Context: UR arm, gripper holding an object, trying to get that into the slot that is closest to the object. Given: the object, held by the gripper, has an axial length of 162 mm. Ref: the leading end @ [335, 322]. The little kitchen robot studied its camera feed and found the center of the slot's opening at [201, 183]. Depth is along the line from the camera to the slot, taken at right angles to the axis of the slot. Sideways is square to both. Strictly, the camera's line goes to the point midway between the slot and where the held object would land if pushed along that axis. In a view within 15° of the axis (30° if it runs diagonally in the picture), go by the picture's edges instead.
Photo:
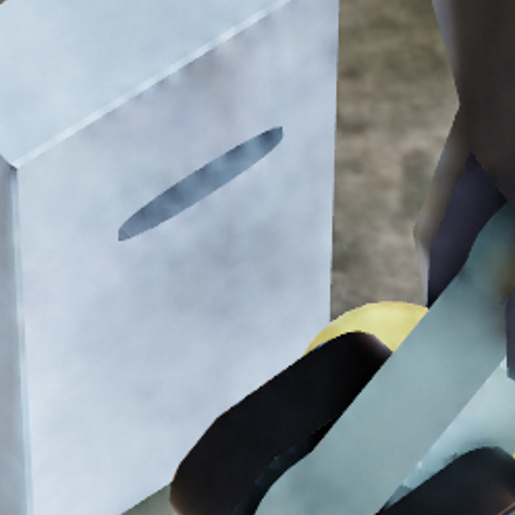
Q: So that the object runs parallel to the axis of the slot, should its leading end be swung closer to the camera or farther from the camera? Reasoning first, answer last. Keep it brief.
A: If it were straight, the object would be seen about 64° from end-on
It's seen about 61° from end-on
Its rear end leans 64 - 61 = 3° closer to the camera, so its leading end points farther from the camera
So: Closer
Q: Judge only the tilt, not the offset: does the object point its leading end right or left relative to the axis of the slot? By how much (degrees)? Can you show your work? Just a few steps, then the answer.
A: Leading end at [335, 322]
10 mm back along its center line: [391, 381]
If it were straight, that would be at [393, 383]
The difference has a component of 0.4 px left
At about 9.33 px/mm, that's 0.4 / 9.33 = 0.0 mm
Its rear end leans asin(0.0 / 10) = 0° that way
So: 0°
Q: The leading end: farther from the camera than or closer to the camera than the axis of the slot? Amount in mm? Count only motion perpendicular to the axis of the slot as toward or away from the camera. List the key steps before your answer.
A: Leading end at [335, 322], slot at [201, 183]
Gap along the axis ≈ 26.0 mm
Pushed straight in, it lands at [189, 168]
Its miss has a component of 19.5 px closer to the camera
Scale that way ≈ 4.22 px/mm
Offset = 19.5 / 4.22 = 4.6 mm
So: 4.6 mm closer
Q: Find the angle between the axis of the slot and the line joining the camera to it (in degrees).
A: 62
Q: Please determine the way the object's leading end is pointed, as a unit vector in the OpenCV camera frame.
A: [-0.55, -0.64, 0.53]
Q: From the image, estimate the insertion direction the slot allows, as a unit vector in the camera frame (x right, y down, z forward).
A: [-0.58, -0.66, 0.49]
